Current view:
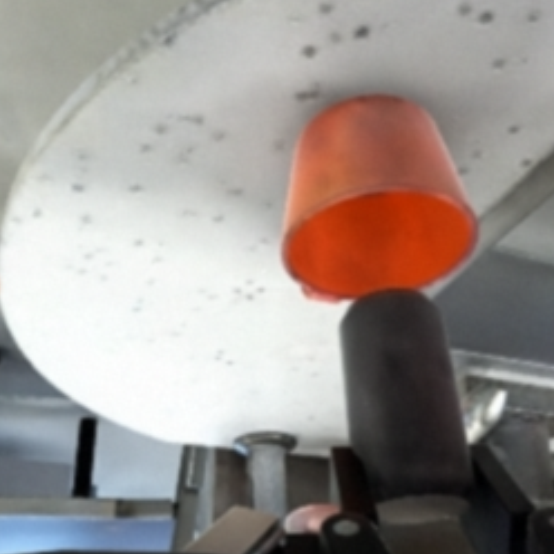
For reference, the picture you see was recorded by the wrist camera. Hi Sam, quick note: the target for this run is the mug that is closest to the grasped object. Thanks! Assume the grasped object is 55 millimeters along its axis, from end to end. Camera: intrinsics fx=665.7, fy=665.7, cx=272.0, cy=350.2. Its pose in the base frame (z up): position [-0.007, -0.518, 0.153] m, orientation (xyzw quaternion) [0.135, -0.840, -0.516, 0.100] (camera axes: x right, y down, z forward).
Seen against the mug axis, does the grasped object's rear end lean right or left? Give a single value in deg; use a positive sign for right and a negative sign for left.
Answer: +1
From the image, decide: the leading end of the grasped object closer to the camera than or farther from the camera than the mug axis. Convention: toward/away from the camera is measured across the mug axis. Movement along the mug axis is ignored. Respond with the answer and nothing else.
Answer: Closer
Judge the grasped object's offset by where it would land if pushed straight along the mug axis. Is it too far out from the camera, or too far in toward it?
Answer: Too far in toward the camera, 3.4 mm.
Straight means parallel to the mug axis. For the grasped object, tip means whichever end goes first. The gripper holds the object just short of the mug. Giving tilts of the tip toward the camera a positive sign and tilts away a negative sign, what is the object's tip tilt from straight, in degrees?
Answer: -3°
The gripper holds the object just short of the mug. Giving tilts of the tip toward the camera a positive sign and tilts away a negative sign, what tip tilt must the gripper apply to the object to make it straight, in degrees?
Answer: +3°
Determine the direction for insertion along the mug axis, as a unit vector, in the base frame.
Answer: [0.00, 0.00, -1.00]
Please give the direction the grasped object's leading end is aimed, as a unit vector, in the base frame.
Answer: [-0.01, 0.06, -1.00]
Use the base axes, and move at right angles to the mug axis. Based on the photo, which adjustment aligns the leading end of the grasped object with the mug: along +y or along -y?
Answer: +y
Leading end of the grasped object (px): (388, 312)
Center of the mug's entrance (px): (378, 251)
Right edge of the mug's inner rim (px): (471, 238)
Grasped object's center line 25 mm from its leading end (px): (400, 395)
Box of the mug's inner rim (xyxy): [288, 191, 471, 298]
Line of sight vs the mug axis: 56 degrees
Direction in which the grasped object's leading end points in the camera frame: [-0.03, -0.87, 0.50]
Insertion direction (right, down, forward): [-0.03, -0.89, 0.45]
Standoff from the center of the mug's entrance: 2.27 cm
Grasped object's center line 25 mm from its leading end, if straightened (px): (398, 397)
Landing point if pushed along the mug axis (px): (380, 244)
